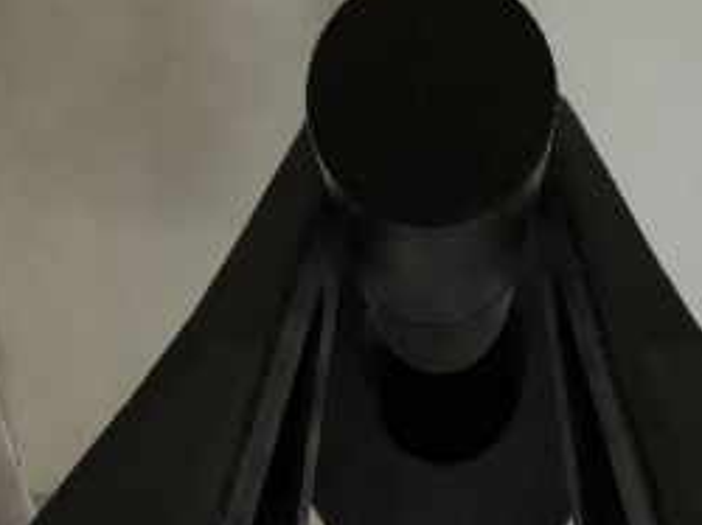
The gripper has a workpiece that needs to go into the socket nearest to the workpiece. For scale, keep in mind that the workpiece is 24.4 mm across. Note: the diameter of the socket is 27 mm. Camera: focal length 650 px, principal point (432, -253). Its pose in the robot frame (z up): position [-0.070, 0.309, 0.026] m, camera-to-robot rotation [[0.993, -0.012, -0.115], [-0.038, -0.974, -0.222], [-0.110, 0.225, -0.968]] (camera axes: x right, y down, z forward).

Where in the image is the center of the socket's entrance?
(443, 342)
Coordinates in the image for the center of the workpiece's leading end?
(438, 274)
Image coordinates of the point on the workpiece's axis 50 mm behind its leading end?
(434, 165)
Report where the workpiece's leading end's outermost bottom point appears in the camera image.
(439, 374)
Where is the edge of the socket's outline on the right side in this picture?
(526, 341)
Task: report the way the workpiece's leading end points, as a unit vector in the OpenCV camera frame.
[0.02, 0.77, 0.63]
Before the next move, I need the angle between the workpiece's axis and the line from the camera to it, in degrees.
12°
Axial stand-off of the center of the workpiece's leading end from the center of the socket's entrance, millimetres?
Unclear from nearly end-on: roughly 0 to 11 mm. A side view would settle it.
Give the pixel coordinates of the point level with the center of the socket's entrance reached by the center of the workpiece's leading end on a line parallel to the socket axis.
(439, 282)
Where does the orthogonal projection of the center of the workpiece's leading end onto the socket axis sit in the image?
(443, 335)
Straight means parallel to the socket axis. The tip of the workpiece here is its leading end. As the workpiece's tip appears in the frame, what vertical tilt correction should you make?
Tip tilted down
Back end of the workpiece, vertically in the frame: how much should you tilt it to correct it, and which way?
2°, up
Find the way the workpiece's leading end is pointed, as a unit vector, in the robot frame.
[-0.07, -0.90, -0.44]
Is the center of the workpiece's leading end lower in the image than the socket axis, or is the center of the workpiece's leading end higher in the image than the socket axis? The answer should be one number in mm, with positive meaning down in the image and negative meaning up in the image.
-7.8
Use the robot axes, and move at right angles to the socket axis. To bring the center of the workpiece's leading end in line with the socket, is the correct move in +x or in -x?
+x
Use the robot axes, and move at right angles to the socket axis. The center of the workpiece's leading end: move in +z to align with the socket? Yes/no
yes
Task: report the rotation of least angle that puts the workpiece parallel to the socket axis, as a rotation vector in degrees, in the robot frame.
[-2, 0, 1]
